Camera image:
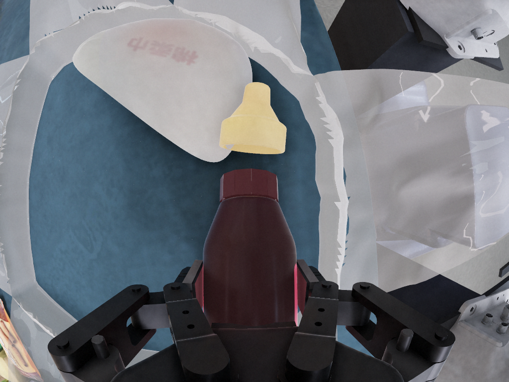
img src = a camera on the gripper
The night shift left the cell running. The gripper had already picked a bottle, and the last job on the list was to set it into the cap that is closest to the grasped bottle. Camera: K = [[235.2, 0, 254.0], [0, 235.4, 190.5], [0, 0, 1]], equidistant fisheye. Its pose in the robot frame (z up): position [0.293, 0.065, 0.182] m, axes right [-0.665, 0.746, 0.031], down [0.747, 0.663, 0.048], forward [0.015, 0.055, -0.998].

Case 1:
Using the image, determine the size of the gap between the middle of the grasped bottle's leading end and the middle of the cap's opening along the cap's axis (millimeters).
20 mm

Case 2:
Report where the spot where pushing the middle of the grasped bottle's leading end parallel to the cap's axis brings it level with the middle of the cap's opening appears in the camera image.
[252, 149]

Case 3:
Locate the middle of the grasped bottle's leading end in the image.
[249, 179]

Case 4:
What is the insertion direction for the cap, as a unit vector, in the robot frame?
[-0.80, -0.59, 0.00]

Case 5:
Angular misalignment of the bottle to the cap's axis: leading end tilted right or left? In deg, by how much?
Left, 5°

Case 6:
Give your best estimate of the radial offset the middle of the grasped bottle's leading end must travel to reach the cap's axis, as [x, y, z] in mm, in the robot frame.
[0.0, -0.1, -0.6]

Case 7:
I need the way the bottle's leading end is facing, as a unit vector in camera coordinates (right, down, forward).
[-0.01, -0.96, 0.29]

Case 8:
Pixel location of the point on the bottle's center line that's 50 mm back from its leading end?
[249, 258]

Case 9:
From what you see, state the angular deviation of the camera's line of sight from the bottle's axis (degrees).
70°

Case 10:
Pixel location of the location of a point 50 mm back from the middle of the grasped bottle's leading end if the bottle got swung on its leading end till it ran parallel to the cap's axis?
[242, 253]

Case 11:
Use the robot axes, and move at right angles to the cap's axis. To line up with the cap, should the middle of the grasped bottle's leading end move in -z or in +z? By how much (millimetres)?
Hard to tell from this view: somewhere between 19 mm -z and 2 mm +z. I'd look again from closer, or from another side.

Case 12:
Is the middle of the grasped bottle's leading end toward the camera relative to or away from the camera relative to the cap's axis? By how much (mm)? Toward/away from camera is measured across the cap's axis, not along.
Can't tell exactly from this view: probably between 15 mm toward and 6 mm away. I'd look again from closer, or from another side.

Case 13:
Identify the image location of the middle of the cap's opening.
[251, 149]

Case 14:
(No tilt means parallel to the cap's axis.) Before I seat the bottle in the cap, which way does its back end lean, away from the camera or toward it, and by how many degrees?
Toward the camera, by 20 degrees.

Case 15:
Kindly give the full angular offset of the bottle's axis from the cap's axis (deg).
20°
